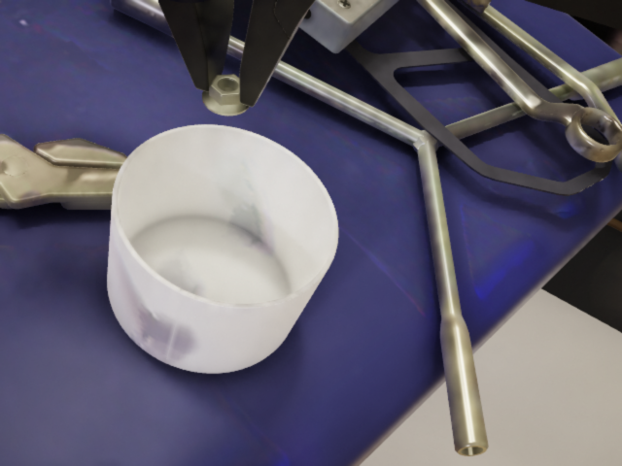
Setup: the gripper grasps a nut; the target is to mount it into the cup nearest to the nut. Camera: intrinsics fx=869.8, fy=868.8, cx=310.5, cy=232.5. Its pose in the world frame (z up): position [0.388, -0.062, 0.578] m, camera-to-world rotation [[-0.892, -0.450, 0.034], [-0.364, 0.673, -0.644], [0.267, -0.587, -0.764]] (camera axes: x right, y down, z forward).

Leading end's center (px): (226, 99)
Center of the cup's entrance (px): (229, 209)
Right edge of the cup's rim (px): (334, 240)
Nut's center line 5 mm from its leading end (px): (228, 85)
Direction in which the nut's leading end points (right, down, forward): [-0.13, 0.63, 0.76]
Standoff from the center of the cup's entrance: 26.0 mm
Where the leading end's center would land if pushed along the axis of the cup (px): (210, 159)
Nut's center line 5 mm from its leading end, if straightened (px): (230, 86)
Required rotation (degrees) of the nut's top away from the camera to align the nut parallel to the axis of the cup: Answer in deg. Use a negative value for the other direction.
-1
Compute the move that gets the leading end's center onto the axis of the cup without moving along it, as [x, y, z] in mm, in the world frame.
[-13.1, 14.0, 0.0]
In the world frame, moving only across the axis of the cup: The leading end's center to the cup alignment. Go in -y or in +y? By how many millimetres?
14.0 mm +y
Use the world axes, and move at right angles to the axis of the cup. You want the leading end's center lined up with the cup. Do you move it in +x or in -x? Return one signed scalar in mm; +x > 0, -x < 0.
-13.1
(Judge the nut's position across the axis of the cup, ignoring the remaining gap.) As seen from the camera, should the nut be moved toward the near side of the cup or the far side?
near
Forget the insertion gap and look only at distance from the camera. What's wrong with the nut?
Too far from the camera.
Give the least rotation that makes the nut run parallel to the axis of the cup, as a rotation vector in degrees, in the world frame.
[1, -8, 0]
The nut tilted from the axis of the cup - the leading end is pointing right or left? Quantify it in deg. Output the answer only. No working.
8 degrees right
